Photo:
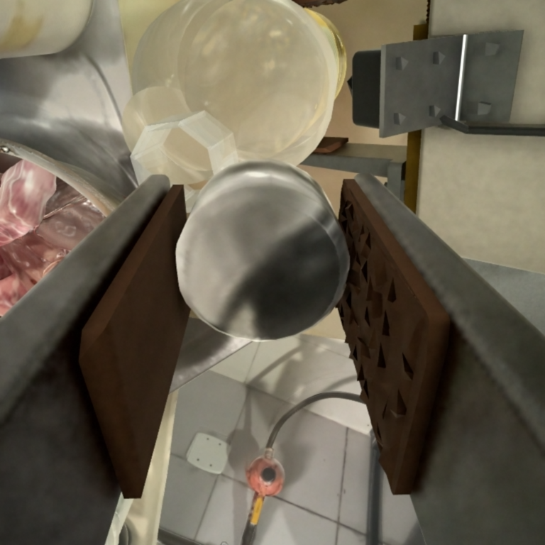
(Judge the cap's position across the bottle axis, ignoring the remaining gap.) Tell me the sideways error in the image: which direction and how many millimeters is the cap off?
Right, 28 mm
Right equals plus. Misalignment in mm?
28 mm
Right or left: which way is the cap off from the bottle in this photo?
It's off to the right.
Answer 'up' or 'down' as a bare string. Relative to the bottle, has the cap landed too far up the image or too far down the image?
down
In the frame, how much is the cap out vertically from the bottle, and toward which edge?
5 mm, toward the bottom edge
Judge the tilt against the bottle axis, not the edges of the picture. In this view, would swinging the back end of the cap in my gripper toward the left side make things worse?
No
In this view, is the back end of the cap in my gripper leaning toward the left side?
No
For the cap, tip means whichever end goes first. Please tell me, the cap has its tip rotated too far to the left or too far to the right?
Too far to the left.
